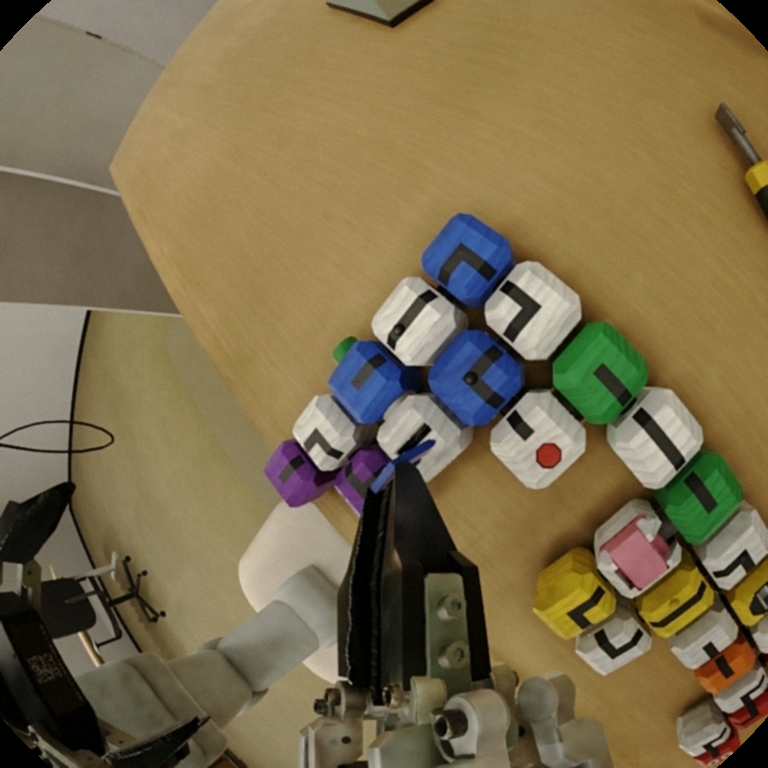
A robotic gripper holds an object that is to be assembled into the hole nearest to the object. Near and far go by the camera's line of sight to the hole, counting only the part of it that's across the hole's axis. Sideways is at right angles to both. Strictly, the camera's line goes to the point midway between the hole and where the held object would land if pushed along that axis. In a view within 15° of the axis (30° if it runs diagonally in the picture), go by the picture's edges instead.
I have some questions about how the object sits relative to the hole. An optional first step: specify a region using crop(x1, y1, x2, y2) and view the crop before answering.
crop(370, 390, 500, 520)
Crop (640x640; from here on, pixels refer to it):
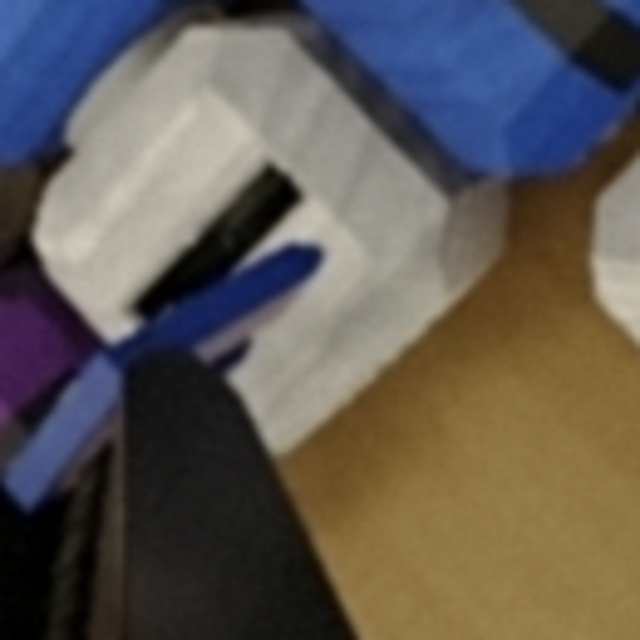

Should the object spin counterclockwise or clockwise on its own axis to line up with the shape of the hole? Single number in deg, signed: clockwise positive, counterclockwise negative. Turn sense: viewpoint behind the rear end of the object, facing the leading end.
2

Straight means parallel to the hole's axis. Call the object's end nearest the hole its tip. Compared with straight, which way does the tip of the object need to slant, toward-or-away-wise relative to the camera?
Away from the camera

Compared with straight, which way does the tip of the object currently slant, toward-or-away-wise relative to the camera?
Toward the camera

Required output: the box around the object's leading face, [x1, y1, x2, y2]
[217, 231, 338, 375]

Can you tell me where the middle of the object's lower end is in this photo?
(275, 306)

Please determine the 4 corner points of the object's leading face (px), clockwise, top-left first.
(317, 231), (338, 253), (236, 375), (217, 354)

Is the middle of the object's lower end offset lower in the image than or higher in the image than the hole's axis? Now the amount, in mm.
Lower, 5.5 mm

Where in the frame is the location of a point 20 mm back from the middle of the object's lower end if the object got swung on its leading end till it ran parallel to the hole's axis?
(157, 378)

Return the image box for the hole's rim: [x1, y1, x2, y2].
[128, 163, 298, 338]

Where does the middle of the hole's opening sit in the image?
(212, 255)

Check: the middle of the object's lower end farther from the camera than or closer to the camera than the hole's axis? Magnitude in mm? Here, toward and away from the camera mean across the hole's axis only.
Closer, 5.4 mm

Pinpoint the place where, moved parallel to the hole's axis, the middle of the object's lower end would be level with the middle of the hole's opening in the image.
(306, 287)

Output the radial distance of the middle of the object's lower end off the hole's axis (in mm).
7.7 mm
